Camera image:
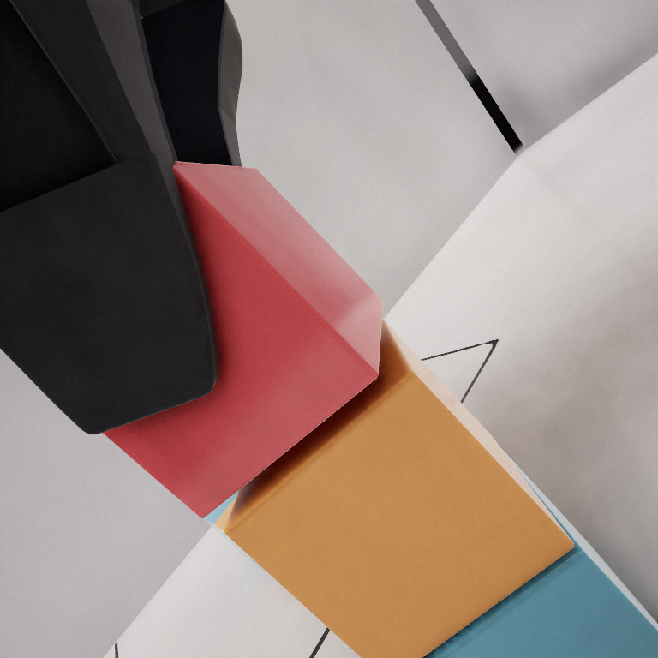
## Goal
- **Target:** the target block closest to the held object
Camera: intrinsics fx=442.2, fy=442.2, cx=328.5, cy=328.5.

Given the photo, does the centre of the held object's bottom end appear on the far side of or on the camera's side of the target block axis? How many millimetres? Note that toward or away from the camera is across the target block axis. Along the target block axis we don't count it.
Camera's side, 0.2 mm

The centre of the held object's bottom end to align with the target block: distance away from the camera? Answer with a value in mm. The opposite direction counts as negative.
0.2

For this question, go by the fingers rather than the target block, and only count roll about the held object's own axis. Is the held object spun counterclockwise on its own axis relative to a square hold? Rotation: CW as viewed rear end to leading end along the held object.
No

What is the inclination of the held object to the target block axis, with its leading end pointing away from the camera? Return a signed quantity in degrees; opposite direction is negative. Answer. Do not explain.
-1

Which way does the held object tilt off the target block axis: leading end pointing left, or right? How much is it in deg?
Right, 1°

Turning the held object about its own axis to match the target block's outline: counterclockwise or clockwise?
Counterclockwise

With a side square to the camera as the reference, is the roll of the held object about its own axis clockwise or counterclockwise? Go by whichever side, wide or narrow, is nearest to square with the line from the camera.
Clockwise
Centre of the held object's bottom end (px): [306, 396]
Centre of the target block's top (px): [316, 405]
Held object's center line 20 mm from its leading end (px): [231, 323]
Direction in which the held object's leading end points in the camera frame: [0.70, 0.70, 0.14]
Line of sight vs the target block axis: 76°
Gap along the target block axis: 2.9 mm
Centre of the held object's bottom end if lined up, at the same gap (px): [306, 395]
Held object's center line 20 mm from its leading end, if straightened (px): [232, 322]
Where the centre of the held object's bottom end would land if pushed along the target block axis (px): [316, 406]
